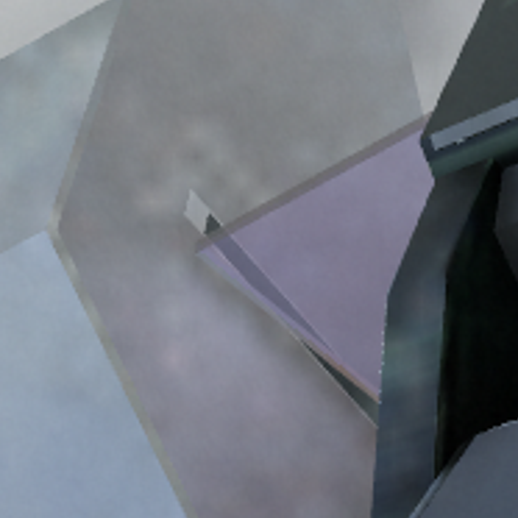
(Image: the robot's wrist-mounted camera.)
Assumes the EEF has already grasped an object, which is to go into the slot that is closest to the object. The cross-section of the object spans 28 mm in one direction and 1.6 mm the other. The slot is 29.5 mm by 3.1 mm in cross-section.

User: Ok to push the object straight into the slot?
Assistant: Not yet. Swing the object's rear end 3° further from the camera, pivoting on its leading end. Twist it 9° clockwise, as seen from its rear end. Shift the object 4 mm further from the camera. Then push it straight in.

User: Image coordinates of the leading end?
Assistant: x=297, y=330

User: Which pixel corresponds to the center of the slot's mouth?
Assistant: x=301, y=328

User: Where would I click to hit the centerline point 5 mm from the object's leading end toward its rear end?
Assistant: x=340, y=307

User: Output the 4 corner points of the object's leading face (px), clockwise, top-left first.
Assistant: x=196, y=240, x=391, y=400, x=391, y=414, x=194, y=254

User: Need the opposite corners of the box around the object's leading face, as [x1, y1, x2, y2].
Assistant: [194, 240, 391, 414]

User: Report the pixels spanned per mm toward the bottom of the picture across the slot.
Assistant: 10.8

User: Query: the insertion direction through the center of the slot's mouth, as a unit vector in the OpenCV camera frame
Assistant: [-0.85, 0.45, 0.28]

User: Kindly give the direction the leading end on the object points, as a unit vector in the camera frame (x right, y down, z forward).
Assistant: [-0.82, 0.47, 0.32]

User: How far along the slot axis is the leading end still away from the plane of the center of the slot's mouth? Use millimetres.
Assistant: 2 mm

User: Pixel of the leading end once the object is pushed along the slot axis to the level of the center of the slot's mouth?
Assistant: x=281, y=337

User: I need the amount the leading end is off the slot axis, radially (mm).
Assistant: 4
